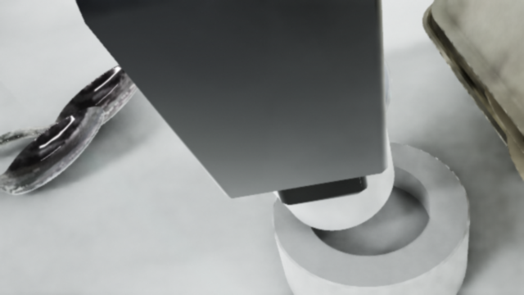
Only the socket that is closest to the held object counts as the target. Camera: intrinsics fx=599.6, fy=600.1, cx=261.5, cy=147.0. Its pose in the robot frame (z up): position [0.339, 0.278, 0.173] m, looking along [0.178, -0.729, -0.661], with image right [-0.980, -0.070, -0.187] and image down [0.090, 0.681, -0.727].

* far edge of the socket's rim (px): (360, 162)

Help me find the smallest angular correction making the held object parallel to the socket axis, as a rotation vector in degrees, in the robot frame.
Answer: [11, -9, 0]

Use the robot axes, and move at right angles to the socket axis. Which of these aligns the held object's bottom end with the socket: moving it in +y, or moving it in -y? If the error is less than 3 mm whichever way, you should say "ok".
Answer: +y
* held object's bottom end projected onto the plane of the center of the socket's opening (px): (339, 192)

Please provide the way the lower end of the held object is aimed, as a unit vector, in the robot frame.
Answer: [-0.16, -0.19, -0.97]

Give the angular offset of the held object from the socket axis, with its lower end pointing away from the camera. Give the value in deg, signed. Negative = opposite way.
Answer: 10.7
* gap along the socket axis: 5.8 mm

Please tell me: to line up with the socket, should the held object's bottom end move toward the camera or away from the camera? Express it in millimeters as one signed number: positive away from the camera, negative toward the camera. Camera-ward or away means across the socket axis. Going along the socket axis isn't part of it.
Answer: -7.3
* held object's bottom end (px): (337, 180)
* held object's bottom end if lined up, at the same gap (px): (366, 193)
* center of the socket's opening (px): (367, 205)
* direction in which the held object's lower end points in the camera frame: [0.35, 0.56, 0.75]
